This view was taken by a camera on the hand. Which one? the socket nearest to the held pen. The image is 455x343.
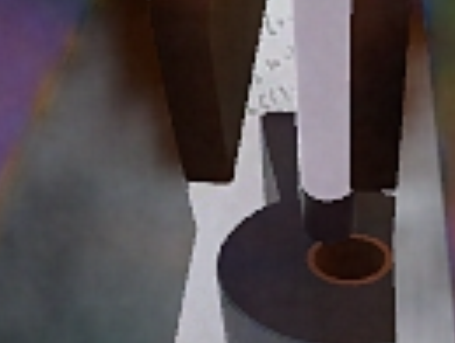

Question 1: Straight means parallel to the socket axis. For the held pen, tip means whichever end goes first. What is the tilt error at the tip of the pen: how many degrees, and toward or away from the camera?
16° away from the camera
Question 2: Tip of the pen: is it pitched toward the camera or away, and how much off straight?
Away, 16°
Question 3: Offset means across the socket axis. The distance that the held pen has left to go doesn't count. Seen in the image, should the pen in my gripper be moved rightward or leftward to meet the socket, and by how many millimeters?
Rightward, 3 mm
